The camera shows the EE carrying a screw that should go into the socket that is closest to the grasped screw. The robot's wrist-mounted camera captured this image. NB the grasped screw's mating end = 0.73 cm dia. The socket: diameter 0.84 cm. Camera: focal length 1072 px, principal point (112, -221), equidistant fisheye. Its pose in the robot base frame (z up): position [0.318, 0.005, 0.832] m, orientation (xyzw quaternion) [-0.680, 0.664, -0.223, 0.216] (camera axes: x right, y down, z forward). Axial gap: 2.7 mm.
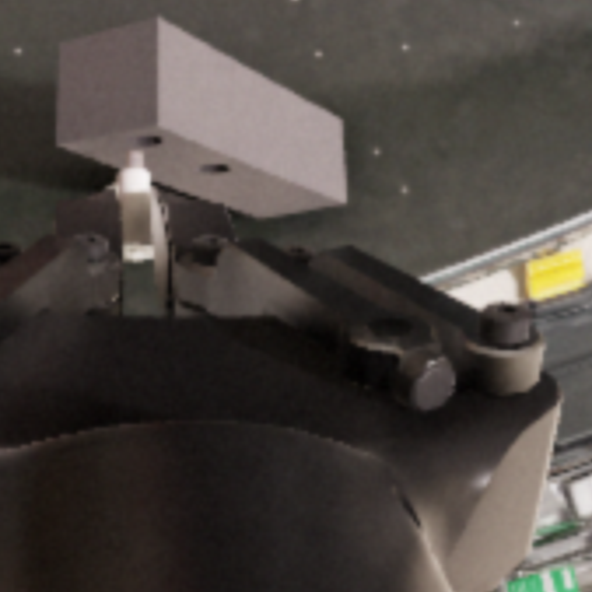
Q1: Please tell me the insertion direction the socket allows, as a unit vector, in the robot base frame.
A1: [1.00, 0.00, 0.00]

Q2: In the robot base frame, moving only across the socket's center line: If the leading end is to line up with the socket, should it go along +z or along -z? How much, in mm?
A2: Unclear from this view: somewhere between 2.0 mm -z and 10.0 mm +z. A closer look or another angle would help.

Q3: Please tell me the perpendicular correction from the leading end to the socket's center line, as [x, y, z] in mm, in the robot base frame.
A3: [0.0, -2.1, -0.1]

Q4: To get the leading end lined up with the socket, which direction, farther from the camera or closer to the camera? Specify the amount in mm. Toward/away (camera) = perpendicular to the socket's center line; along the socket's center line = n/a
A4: Hard to tell from this view: probably between 7.0 mm closer and 5.0 mm farther. I'd look again from closer, or from another side.

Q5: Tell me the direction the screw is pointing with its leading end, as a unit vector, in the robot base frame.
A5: [0.99, 0.01, -0.14]

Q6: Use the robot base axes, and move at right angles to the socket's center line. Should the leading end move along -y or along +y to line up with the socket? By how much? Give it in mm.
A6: 2.1 mm -y
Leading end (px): (133, 152)
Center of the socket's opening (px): (143, 140)
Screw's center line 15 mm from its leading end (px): (133, 215)
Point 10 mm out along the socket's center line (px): (143, 184)
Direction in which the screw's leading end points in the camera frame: [0.01, -0.72, 0.70]
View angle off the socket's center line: 73 degrees
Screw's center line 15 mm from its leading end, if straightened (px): (133, 218)
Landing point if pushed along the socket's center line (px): (134, 140)
